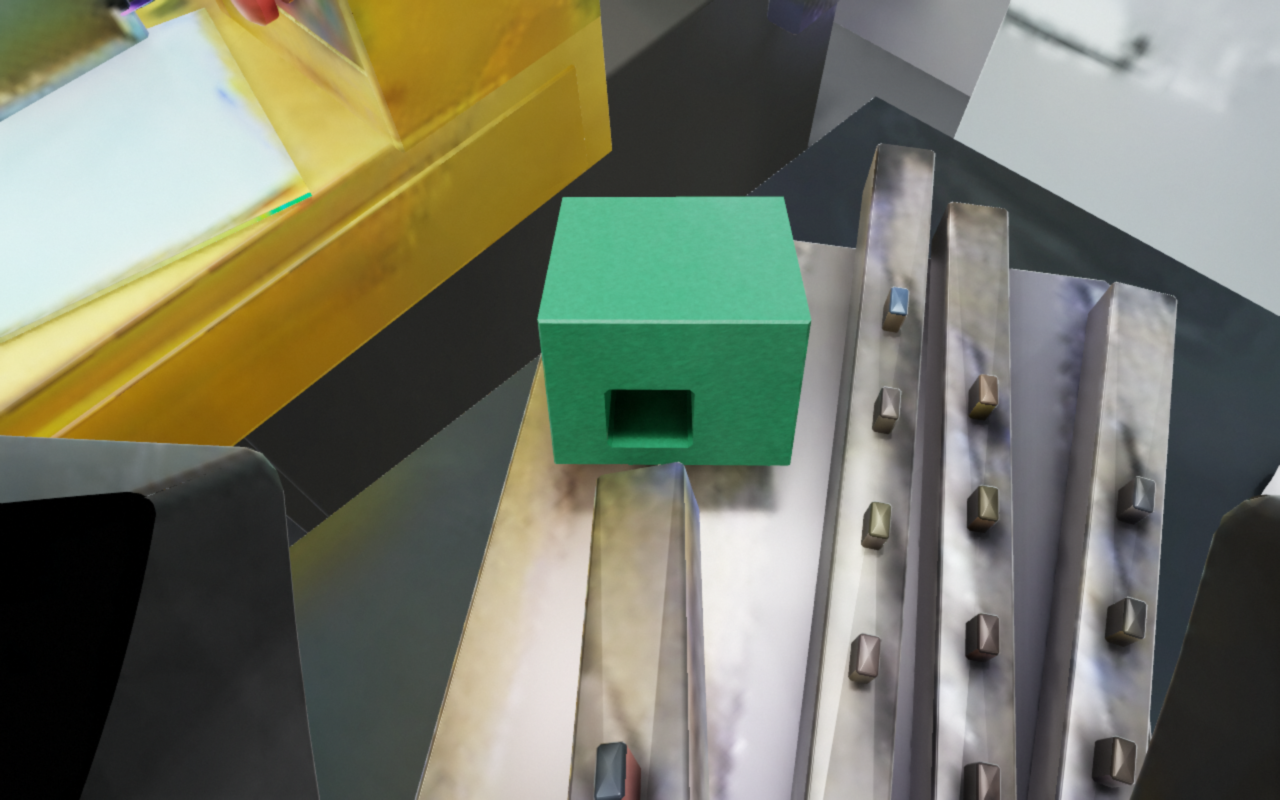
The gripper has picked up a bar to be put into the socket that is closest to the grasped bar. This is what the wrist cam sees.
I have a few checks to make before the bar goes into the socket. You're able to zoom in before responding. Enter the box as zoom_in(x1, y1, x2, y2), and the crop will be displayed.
zoom_in(360, 240, 920, 800)
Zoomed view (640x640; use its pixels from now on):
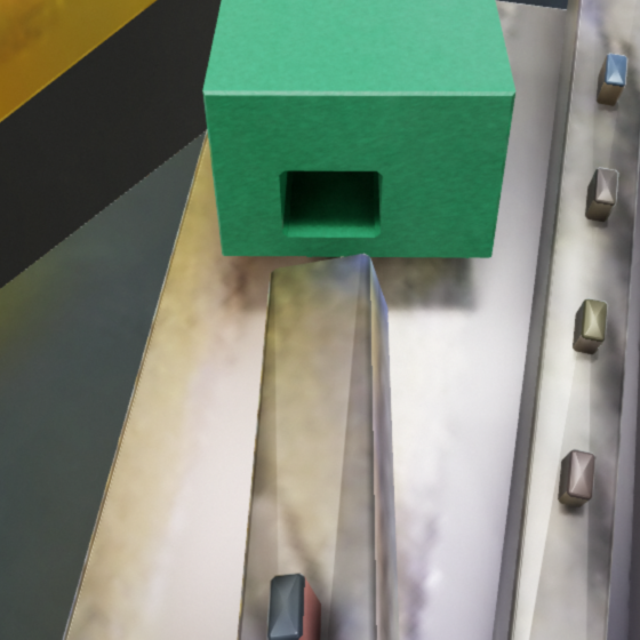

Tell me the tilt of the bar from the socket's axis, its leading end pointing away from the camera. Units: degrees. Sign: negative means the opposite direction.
-1

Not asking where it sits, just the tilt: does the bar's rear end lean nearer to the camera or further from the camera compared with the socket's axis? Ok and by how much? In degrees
Further, 1°

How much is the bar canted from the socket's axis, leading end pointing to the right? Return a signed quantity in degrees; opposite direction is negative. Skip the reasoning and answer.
0

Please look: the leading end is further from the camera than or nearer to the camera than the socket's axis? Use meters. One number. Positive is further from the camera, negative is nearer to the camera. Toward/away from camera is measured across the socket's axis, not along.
0.0044

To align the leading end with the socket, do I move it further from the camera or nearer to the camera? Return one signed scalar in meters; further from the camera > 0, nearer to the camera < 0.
-0.0044

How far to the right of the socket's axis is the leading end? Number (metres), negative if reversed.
0.0002

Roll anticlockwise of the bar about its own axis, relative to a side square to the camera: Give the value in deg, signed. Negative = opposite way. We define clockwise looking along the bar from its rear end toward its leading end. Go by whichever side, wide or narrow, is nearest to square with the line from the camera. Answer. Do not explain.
16

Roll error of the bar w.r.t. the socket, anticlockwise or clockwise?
Anticlockwise

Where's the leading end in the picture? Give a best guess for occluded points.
(329, 287)

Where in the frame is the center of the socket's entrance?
(331, 205)

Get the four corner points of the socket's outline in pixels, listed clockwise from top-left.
(278, 170), (382, 171), (380, 237), (282, 236)

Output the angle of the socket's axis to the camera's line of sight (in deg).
42°

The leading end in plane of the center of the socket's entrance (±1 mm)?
No

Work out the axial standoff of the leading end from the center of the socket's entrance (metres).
0.0170 m

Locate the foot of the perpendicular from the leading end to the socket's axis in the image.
(329, 270)

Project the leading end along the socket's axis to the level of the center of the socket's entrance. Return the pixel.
(331, 221)

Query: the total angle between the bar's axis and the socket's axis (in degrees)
1°
